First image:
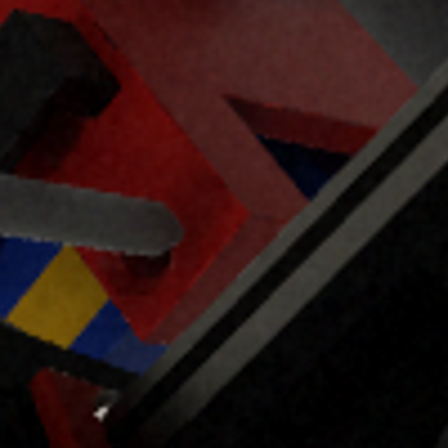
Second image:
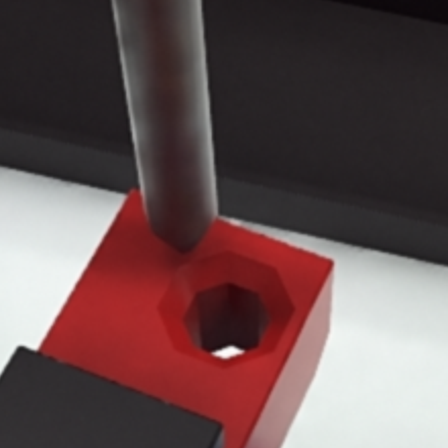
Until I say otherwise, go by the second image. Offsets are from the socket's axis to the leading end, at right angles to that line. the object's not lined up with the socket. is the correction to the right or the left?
to the right
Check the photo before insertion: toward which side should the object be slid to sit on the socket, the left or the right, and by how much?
The right, 3.2 mm
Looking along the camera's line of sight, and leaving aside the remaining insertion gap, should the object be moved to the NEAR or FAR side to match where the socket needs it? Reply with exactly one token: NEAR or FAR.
NEAR
